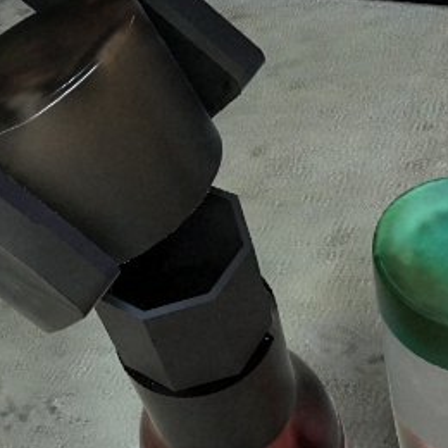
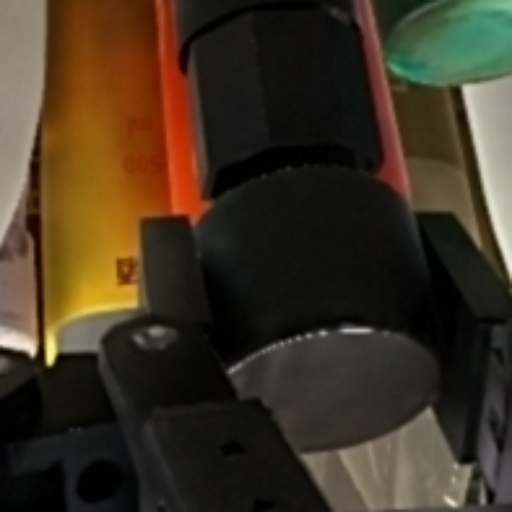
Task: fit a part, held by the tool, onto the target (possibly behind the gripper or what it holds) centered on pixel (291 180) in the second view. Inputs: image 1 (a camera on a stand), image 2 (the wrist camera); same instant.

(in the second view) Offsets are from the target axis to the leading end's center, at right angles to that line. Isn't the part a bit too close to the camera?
Yes
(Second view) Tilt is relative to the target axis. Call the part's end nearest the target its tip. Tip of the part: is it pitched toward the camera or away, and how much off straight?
Away, 18°
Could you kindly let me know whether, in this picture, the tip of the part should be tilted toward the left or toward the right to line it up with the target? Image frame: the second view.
The tip should be tilted toward the right.
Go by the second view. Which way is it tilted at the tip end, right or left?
left
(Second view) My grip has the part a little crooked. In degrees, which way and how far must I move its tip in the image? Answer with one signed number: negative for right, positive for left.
-2°
